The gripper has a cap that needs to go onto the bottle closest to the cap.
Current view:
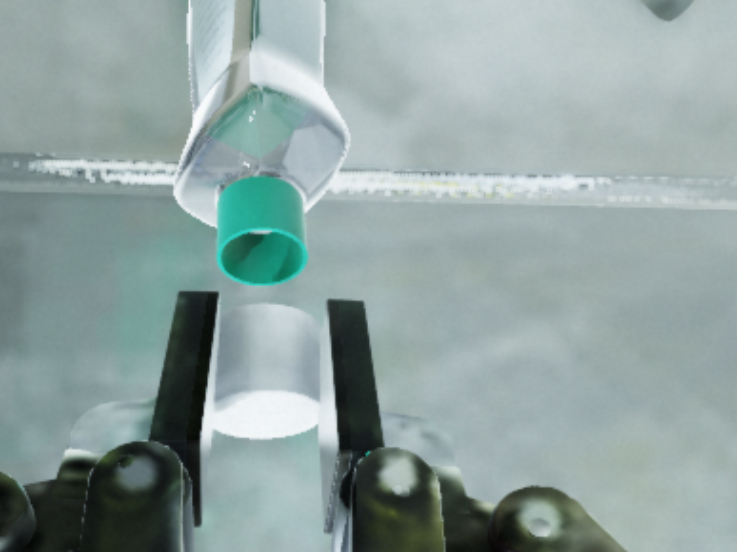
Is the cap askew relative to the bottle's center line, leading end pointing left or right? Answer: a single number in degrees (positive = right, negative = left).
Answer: +1
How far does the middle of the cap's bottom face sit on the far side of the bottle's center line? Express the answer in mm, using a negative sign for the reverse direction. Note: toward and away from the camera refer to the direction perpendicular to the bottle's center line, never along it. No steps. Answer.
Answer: -2.9
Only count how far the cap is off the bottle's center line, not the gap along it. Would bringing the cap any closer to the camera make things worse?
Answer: Yes
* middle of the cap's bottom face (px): (263, 333)
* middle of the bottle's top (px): (262, 258)
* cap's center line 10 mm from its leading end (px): (264, 378)
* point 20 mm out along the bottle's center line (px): (265, 333)
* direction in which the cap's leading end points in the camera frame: [-0.06, -0.86, 0.51]
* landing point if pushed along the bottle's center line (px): (260, 250)
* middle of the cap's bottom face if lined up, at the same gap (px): (265, 341)
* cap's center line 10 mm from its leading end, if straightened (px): (265, 376)
